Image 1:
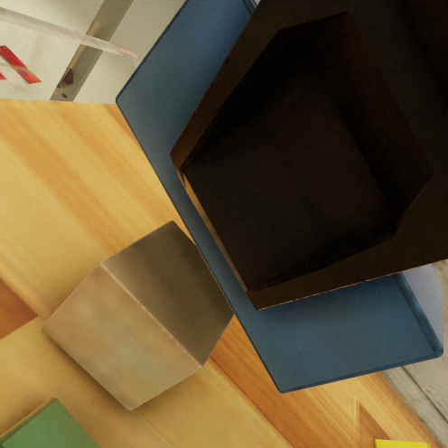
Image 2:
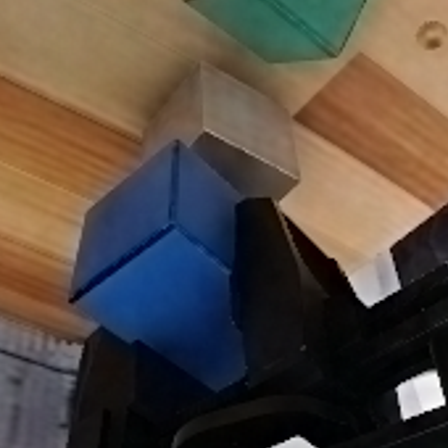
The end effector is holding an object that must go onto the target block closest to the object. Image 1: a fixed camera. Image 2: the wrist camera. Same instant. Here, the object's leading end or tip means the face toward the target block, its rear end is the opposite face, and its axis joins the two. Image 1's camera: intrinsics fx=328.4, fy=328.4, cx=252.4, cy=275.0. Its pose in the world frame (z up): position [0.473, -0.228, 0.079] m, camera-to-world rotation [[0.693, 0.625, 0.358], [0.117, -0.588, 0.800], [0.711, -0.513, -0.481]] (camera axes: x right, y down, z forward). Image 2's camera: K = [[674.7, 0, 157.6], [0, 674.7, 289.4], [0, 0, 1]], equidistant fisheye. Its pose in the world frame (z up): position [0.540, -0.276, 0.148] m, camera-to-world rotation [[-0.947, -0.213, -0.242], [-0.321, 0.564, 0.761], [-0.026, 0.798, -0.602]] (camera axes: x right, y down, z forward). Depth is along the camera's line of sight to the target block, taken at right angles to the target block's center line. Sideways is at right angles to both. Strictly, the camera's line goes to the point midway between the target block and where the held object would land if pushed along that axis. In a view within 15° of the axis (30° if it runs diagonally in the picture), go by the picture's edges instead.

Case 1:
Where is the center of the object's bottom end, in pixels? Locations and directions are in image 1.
(237, 235)
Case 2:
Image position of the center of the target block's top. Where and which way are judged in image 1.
(186, 283)
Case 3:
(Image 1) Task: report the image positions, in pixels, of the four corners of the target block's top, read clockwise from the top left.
(97, 261), (172, 217), (246, 298), (204, 370)
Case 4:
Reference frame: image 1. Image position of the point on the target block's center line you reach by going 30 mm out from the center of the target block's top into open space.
(281, 206)
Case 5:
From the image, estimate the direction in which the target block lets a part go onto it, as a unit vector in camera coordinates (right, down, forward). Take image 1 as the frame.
[-0.71, 0.51, 0.48]
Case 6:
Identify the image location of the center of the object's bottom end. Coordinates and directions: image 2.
(222, 253)
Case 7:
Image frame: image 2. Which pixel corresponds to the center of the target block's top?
(219, 193)
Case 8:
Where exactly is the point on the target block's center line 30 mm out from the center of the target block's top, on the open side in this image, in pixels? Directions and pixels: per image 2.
(223, 290)
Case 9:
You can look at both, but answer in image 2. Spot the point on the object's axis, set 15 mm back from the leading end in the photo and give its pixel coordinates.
(224, 299)
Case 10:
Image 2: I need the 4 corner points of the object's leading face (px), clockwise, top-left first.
(83, 210), (176, 134), (345, 291), (256, 343)
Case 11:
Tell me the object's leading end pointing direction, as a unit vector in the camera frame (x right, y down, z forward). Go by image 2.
[0.04, -0.70, 0.71]
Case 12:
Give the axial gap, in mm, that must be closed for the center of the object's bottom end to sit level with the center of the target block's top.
18.0 mm
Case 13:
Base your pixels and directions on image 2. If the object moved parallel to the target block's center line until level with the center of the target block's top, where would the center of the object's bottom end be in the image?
(219, 197)
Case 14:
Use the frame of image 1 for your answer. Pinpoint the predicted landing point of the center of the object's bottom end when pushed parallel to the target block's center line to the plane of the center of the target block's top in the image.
(185, 278)
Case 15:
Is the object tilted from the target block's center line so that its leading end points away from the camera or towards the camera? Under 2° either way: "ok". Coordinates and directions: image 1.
away
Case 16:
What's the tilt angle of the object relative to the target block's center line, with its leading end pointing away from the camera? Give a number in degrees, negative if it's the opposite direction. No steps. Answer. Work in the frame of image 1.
6
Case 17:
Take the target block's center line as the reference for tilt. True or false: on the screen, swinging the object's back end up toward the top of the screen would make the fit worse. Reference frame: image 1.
False
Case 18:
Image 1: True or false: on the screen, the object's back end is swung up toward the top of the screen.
False
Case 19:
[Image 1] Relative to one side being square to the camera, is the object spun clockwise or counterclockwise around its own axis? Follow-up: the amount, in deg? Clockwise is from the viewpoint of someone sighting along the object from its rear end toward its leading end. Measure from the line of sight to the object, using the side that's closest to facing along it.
7° clockwise
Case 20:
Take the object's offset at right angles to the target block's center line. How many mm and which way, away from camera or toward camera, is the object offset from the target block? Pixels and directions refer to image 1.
1.2 mm away from the camera.
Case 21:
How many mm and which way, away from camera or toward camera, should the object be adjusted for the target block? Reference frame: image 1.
1.2 mm toward the camera.
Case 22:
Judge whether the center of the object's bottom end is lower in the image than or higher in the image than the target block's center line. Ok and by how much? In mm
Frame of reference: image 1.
1.1 mm higher
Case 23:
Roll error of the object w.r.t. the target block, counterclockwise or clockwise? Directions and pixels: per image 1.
clockwise
